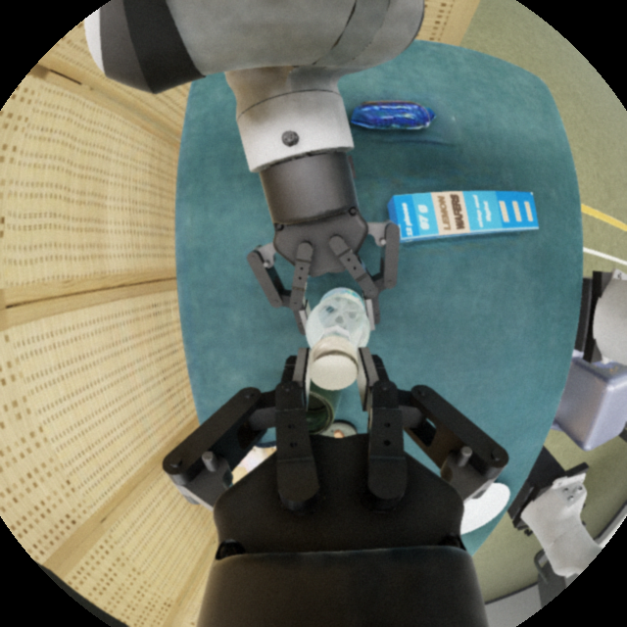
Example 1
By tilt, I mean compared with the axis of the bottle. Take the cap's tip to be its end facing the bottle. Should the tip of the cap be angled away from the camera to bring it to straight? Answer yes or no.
yes
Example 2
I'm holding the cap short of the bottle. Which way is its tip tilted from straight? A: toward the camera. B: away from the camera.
A
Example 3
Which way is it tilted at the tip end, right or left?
left
